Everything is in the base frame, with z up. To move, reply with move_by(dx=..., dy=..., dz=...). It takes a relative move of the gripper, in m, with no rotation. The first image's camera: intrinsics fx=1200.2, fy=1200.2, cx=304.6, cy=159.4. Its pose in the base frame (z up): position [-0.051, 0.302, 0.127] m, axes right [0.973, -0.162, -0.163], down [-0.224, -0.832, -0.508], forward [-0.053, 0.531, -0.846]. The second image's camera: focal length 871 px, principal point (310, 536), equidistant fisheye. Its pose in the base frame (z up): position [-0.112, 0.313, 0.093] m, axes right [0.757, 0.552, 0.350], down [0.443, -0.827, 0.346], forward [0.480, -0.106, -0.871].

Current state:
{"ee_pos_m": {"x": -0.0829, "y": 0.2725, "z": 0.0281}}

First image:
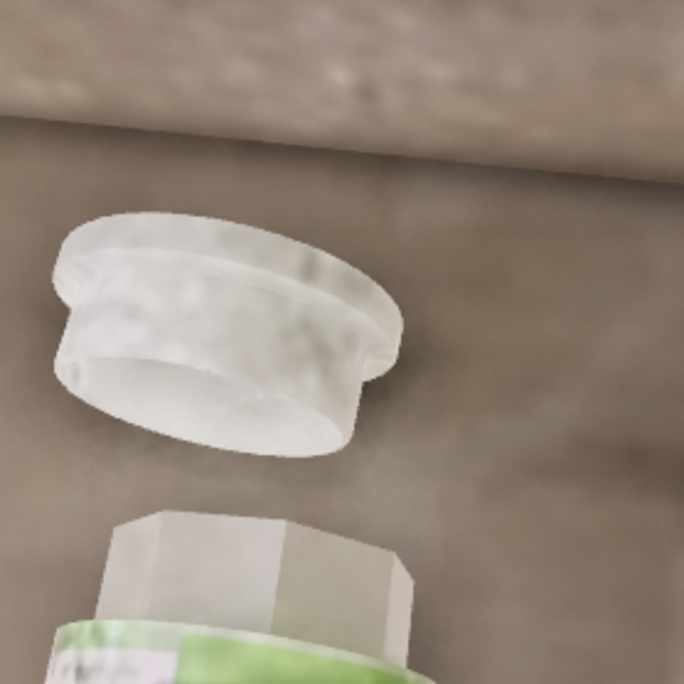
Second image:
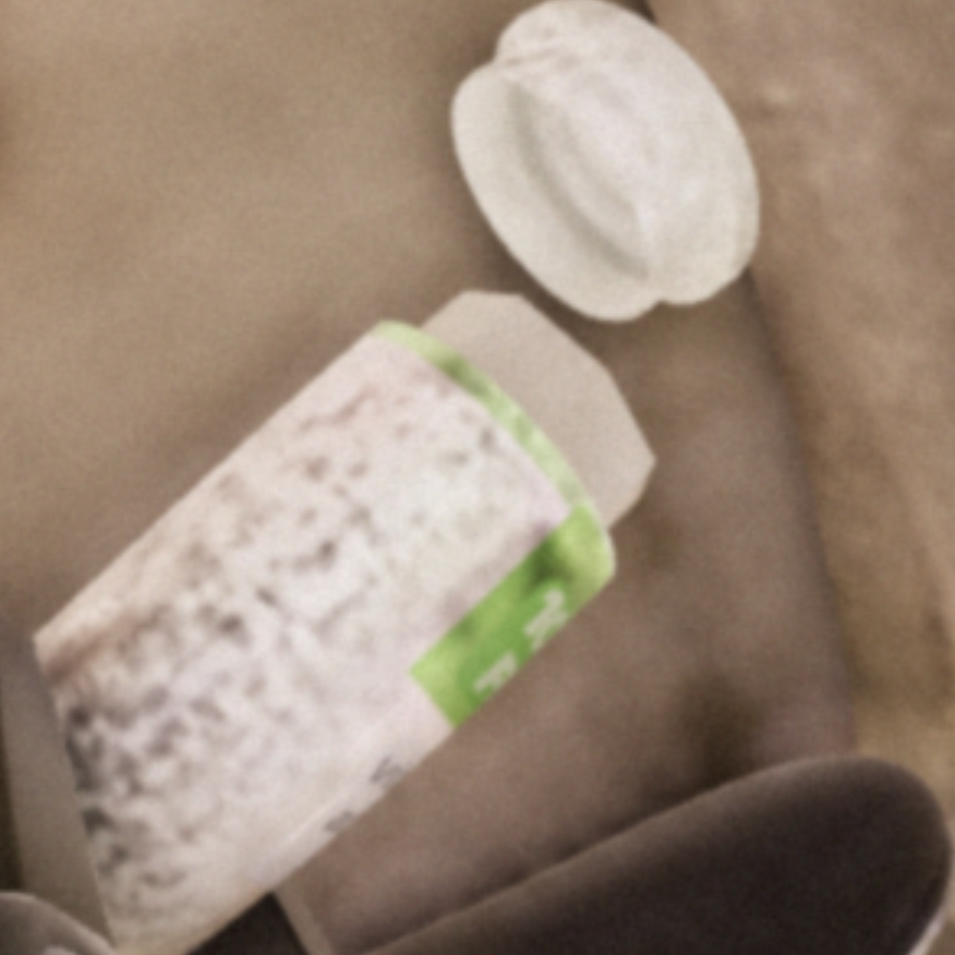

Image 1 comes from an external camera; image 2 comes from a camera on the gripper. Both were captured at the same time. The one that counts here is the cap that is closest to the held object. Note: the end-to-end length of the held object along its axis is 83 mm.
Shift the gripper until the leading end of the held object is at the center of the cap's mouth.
move_by(dx=-0.0056, dy=0.0171, dz=-0.0103)
